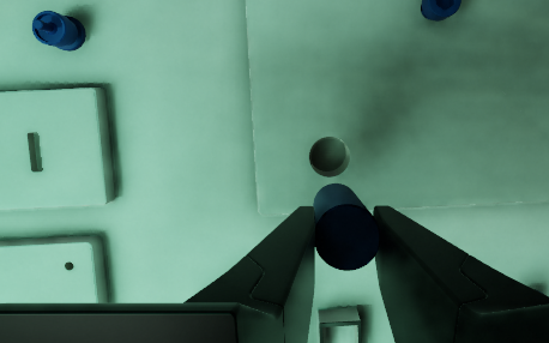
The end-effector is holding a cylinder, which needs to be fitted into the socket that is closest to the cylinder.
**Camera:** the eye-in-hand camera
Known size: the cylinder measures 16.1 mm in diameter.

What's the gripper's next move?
Swing the cylinder's tail end 2° right and 5° down in the image, pivoting on its leading end. Move the cylinder 14.4 mm up in the image. Then push it straight in.
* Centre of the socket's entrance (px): [329, 156]
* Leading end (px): [335, 205]
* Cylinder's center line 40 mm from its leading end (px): [344, 229]
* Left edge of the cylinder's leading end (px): [313, 205]
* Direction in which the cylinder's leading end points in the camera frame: [0.01, -0.02, 1.00]
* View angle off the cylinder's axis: 10°
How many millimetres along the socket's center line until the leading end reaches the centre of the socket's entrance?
Can't tell exactly from nearly end-on: roughly 22 to 40 mm. A side view would settle it.
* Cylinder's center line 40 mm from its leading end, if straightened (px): [350, 242]
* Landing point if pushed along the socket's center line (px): [330, 190]
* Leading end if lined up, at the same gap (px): [335, 165]
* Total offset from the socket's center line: 14.4 mm
